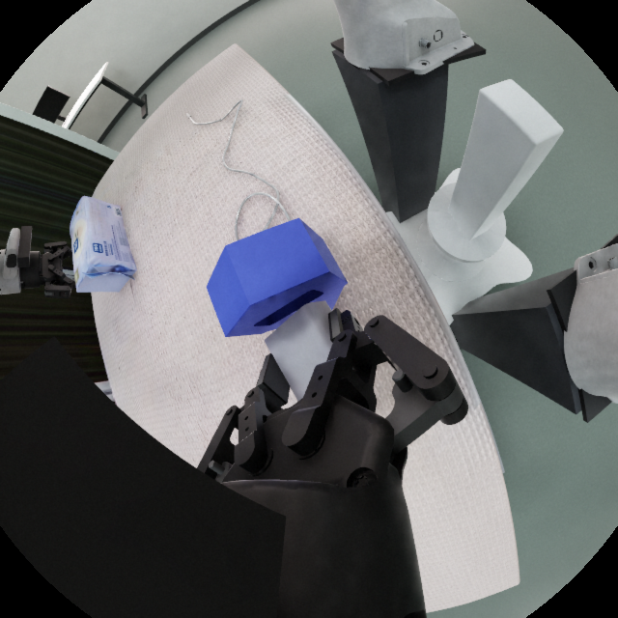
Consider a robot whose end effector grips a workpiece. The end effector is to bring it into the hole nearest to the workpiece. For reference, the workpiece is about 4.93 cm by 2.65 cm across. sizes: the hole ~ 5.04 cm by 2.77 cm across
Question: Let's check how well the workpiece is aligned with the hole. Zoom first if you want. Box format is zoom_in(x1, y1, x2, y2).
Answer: zoom_in(230, 260, 350, 380)
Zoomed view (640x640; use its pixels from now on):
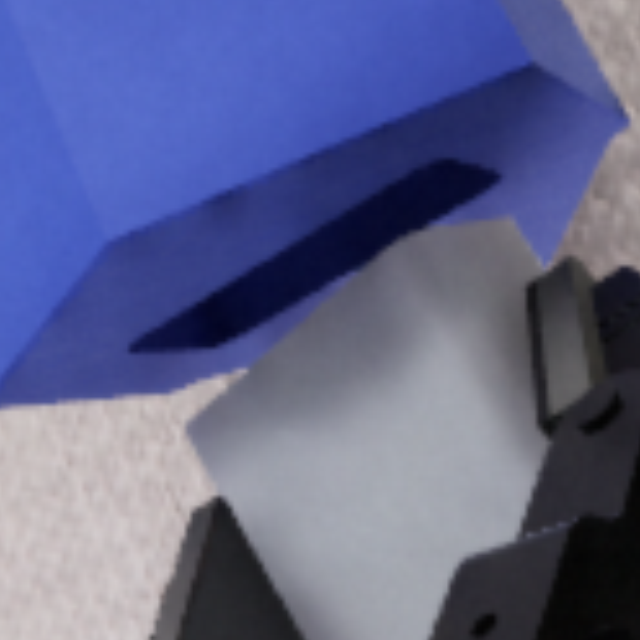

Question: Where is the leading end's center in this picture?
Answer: (344, 327)

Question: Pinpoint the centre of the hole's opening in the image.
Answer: (316, 263)

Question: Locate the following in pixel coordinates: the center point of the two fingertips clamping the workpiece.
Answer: (423, 452)

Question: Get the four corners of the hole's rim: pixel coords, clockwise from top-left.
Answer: (114, 353), (439, 154), (511, 176), (219, 349)

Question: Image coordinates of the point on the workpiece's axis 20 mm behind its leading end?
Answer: (420, 457)

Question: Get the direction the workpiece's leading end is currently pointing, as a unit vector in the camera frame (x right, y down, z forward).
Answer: [-0.50, -0.83, 0.25]

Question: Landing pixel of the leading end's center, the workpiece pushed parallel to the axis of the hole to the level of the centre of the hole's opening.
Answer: (316, 270)

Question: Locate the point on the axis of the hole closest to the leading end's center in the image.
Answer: (344, 321)

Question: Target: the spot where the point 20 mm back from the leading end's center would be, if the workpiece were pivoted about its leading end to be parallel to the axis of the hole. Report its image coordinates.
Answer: (410, 463)

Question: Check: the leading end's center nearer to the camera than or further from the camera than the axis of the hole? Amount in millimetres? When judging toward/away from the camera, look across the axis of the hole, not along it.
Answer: Unclear from this view: somewhere between 0.0 mm and 12.0 mm further. I'd look again from closer, or from another side.

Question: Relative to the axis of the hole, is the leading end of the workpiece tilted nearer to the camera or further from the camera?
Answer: Further

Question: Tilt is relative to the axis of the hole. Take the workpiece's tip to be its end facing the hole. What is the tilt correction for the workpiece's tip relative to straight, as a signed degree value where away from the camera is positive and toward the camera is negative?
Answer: -3.3°

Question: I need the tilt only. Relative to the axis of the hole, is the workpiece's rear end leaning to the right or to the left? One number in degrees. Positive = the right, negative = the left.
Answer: 4.1

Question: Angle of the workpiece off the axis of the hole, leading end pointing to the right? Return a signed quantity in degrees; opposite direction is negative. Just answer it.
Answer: -4.1

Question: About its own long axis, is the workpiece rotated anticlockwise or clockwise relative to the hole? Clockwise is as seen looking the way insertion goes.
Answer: Anticlockwise

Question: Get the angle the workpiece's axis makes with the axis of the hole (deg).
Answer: 5.3
